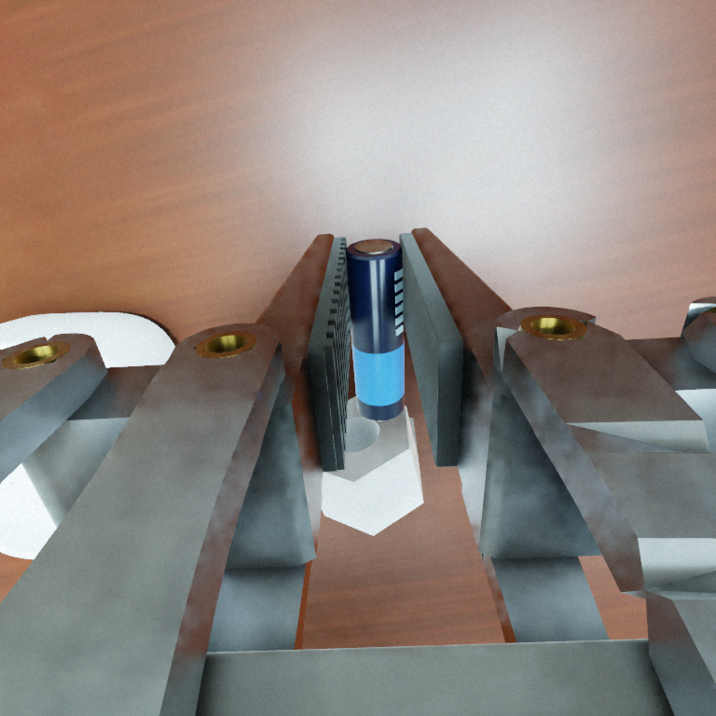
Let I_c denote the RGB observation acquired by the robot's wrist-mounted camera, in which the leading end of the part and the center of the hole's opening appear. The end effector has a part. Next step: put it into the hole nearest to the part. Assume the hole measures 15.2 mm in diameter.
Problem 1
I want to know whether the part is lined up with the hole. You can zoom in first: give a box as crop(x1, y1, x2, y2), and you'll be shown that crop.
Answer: crop(250, 250, 560, 560)
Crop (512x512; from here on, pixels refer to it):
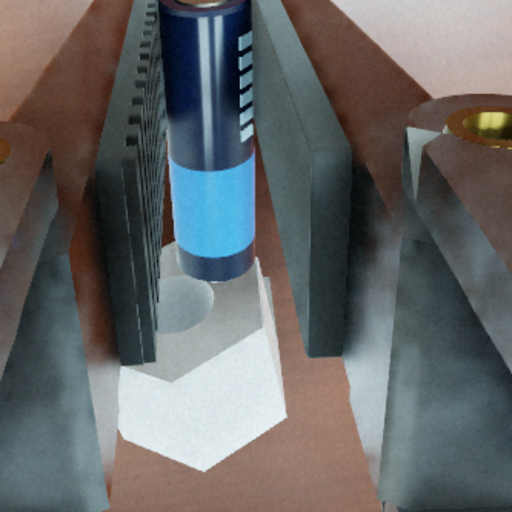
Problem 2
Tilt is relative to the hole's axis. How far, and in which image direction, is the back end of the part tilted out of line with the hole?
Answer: 10° to the right
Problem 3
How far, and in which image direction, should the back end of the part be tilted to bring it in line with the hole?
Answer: 10° to the left
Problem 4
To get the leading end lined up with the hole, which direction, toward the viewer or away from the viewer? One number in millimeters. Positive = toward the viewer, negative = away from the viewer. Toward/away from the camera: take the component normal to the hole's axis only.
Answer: -2
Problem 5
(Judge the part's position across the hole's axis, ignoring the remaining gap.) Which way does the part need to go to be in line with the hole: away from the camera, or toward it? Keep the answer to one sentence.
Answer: It needs to go away from the camera.
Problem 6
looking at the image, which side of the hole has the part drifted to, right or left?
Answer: right
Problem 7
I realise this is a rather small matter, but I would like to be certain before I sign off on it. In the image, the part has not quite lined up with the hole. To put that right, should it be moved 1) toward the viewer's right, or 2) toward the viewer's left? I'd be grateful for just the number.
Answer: 2
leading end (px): [216, 264]
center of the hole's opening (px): [174, 303]
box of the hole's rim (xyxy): [135, 275, 213, 334]
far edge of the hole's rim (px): [167, 277]
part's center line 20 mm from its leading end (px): [211, 171]
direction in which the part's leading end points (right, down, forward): [0.06, 0.84, 0.54]
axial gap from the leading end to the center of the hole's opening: 8 mm
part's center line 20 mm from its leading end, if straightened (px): [191, 175]
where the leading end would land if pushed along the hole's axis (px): [224, 295]
